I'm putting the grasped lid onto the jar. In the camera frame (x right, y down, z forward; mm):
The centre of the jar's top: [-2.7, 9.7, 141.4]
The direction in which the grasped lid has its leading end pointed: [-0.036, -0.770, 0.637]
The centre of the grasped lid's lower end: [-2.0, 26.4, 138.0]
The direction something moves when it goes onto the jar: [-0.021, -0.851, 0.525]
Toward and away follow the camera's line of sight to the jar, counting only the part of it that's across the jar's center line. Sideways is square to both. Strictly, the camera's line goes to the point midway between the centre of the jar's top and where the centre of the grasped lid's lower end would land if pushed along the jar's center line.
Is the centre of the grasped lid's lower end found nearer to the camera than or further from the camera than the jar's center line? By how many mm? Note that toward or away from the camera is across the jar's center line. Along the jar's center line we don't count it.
further, 6 mm
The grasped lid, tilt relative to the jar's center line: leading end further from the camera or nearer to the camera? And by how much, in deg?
further, 7.9°
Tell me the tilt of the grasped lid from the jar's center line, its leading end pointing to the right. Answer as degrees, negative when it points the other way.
-0.8
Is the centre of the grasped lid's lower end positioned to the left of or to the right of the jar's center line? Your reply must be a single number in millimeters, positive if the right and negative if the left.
0
